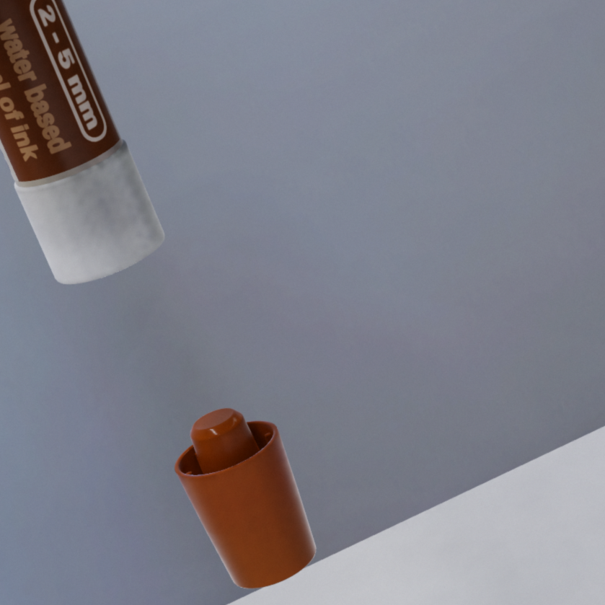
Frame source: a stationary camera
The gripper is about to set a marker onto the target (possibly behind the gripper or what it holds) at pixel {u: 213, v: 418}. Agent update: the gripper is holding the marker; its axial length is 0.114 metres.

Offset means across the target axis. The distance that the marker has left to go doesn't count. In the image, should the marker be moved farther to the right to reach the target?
Yes
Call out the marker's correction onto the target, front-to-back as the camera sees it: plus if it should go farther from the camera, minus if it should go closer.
+5 mm
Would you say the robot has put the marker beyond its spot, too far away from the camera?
No
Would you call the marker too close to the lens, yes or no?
Yes
